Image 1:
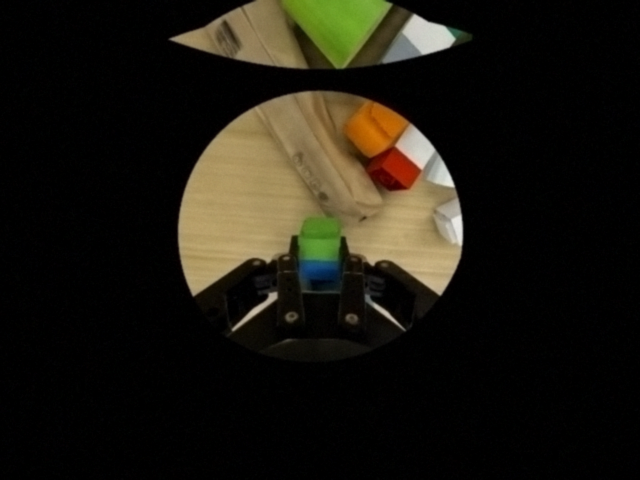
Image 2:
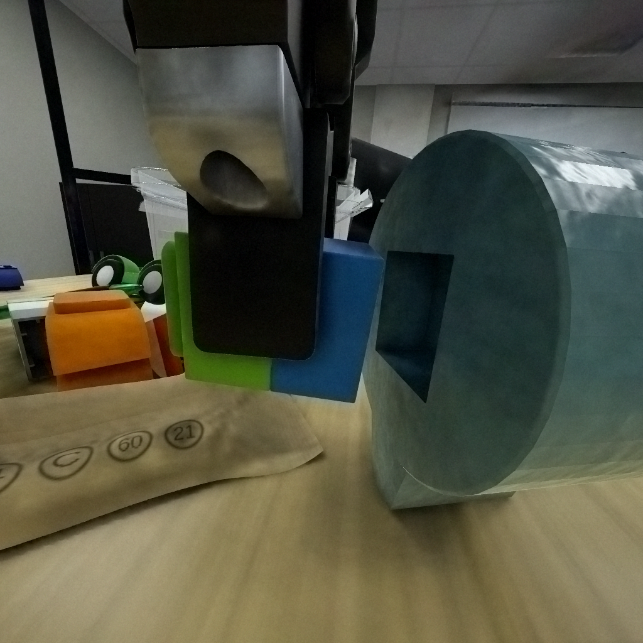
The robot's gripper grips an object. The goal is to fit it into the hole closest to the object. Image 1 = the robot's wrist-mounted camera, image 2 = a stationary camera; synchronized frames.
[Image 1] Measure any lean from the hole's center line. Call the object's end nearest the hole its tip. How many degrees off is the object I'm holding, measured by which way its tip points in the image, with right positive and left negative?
-11°

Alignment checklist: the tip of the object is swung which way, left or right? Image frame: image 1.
left

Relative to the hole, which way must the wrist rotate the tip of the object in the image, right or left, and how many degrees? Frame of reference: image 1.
Right, 11 degrees

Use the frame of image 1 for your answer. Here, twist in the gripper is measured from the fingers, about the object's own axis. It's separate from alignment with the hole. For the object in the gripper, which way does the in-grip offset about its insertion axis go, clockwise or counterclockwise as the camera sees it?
clockwise

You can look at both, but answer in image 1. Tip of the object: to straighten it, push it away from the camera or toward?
Toward

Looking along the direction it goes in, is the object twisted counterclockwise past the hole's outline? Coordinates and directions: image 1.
No.
